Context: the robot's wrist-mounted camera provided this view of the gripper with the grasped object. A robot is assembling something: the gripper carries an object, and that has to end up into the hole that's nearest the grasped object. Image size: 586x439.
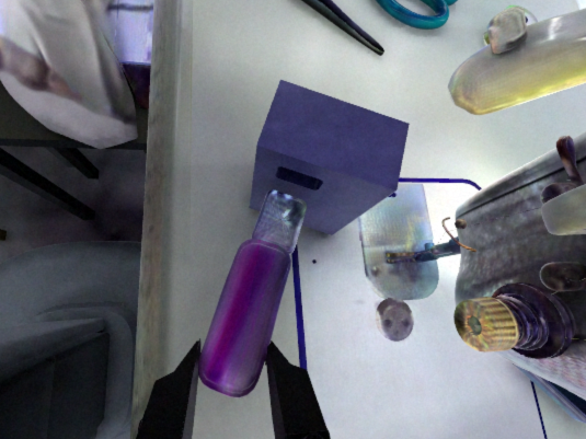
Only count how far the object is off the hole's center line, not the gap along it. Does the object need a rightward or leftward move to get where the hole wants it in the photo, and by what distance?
Rightward, 3 mm
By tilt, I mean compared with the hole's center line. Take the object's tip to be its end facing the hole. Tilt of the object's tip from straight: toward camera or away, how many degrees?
Away, 4°
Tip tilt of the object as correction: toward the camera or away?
As correction, the tip should be tilted 4° toward the camera.
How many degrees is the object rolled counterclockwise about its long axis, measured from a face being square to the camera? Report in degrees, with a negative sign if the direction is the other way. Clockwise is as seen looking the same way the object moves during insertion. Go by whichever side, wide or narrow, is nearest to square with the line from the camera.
-4
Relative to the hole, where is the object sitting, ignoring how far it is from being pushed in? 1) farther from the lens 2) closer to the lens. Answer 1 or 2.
1
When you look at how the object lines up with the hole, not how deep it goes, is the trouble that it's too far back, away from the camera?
Yes
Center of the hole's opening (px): (298, 178)
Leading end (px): (287, 197)
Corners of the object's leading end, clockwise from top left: (270, 186), (308, 199), (302, 207), (267, 195)
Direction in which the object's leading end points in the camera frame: [0.29, -0.89, 0.35]
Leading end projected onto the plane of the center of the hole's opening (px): (291, 185)
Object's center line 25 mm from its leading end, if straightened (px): (274, 238)
